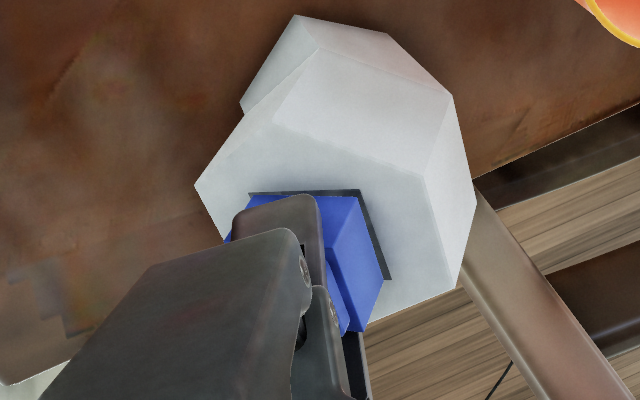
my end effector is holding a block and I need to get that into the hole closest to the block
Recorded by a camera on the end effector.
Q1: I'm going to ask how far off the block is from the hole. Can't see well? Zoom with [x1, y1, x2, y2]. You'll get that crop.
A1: [200, 80, 480, 360]
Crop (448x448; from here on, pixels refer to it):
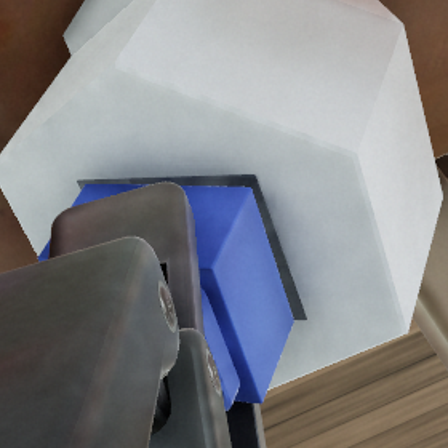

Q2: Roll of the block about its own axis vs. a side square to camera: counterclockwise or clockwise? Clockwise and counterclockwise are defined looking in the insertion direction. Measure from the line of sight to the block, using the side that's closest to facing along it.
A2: counterclockwise

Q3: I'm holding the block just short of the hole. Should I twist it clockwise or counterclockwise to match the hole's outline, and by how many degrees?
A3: Counterclockwise, 2 degrees.

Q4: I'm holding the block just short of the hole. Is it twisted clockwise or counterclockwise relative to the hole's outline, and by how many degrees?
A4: Clockwise, 2 degrees.

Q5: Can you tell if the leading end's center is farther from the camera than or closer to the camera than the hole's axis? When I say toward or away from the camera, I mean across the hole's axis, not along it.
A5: closer

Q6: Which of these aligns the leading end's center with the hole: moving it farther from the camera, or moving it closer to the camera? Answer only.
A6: farther

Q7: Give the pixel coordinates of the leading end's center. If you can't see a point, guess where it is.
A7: [191, 252]

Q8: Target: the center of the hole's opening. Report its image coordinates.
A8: [193, 251]

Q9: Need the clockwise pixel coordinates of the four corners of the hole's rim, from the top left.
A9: [75, 179], [255, 174], [308, 320], [141, 314]

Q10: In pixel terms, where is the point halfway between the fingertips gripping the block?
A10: [156, 289]

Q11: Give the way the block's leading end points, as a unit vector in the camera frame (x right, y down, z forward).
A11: [0.36, -0.65, 0.67]

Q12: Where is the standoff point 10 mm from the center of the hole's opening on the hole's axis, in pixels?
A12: [173, 291]

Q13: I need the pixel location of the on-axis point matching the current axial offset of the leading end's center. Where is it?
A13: [189, 258]

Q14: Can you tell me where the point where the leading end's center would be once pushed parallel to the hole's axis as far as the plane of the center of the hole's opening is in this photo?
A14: [195, 245]
